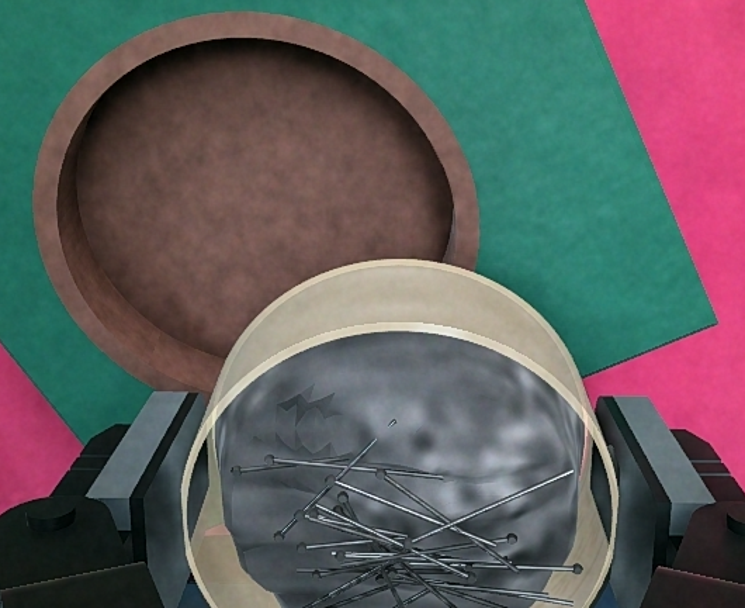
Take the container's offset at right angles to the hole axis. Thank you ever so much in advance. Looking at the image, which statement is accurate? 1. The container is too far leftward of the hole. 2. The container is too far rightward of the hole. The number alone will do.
2
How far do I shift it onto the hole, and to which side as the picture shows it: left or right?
25.4 mm to the left
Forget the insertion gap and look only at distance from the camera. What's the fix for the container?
Move it toward the camera.
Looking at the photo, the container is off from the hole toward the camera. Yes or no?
No
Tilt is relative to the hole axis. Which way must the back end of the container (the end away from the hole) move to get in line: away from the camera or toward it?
Away from the camera
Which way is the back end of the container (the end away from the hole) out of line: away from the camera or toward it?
Toward it
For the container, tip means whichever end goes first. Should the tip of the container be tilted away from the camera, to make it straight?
No
